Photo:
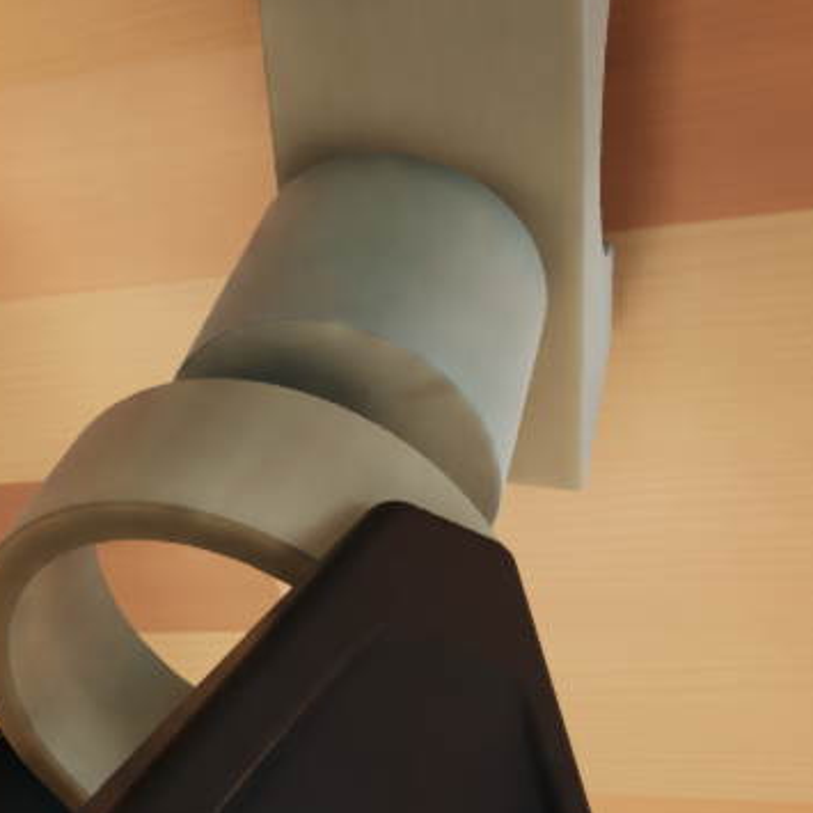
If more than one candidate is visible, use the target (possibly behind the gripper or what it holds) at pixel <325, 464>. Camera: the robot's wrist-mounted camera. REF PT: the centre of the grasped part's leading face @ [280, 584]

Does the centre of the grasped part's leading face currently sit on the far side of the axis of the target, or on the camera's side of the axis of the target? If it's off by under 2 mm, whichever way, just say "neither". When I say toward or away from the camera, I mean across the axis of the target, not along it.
Far side

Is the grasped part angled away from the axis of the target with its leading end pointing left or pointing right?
Right
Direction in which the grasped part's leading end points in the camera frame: [0.39, -0.48, 0.79]
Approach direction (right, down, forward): [0.31, -0.50, 0.81]
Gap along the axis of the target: 8.9 mm
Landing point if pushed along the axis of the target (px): [308, 511]
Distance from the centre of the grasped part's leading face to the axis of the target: 5.7 mm
